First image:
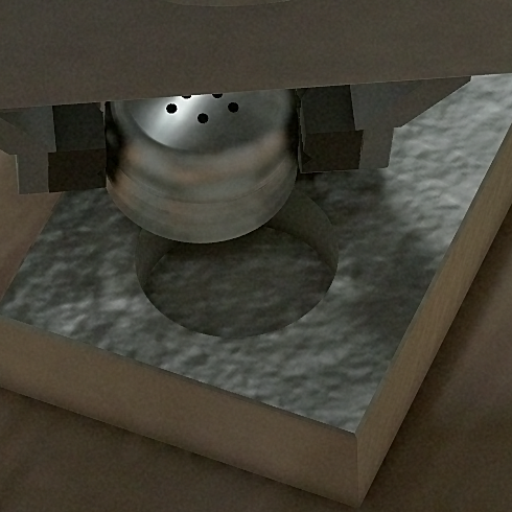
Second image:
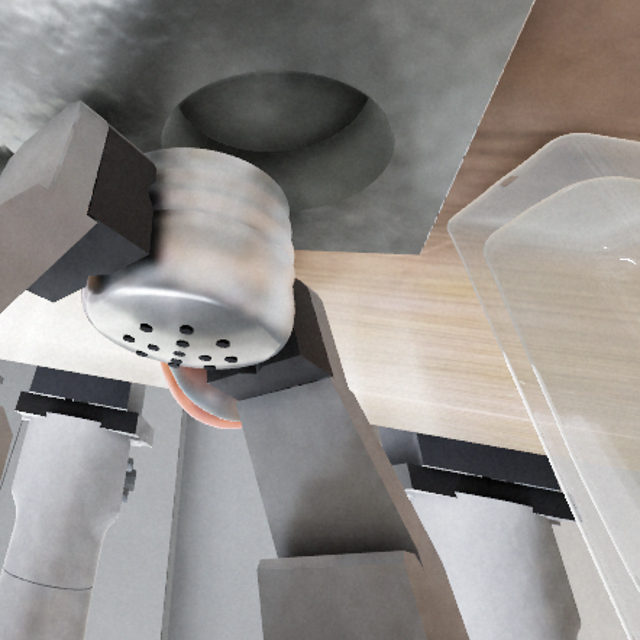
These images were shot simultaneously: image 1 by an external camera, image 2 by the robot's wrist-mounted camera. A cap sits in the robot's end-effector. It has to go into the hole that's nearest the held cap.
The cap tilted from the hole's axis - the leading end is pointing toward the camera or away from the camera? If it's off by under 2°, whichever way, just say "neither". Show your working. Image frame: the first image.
If it were straight, the cap would be seen about 39° from end-on
It's seen about 36° from end-on
Its tail end leans 39 - 36 = 3° toward the camera, so its leading end points away from the camera
Final answer: Away
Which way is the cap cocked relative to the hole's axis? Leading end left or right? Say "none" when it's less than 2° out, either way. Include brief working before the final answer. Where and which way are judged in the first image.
Leading end at (199, 162)
10 mm back along its center line: (200, 126)
If it were straight, that would be at (196, 123)
The difference has a component of 3.8 px right
At about 6.09 px/mm, that's 3.8 / 6.09 = 0.6 mm
Its tail end leans asin(0.6 / 10) = 3° that way, so its leading end points left
Final answer: Left
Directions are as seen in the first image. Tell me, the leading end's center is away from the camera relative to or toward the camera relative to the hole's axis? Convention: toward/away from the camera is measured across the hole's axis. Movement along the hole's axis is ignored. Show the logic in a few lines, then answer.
The first image: leading end at (199, 162), hole at (236, 255)
The second image: leading end at (194, 210), hole at (270, 154)
Let g be the gap along the axis, d the offset away from the first image's camera, and s the offset to the right in the first image
s ≈ -5.0 mm
In the first image it looks 15.9 mm out along the axis: 0.61 g + 0.79 d + 0.01 s = 15.9
In the second image it looks -13.7 mm across the axis (right is positive): -0.88 d - 0.48 s = -13.7
Solving: g = 2.5 mm, d = 18.3 mm
Final answer: Away
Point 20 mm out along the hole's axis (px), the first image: (231, 179)
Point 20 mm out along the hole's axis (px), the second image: (277, 294)
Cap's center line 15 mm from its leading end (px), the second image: (185, 296)
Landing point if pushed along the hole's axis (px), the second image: (195, 199)
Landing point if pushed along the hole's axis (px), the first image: (199, 170)
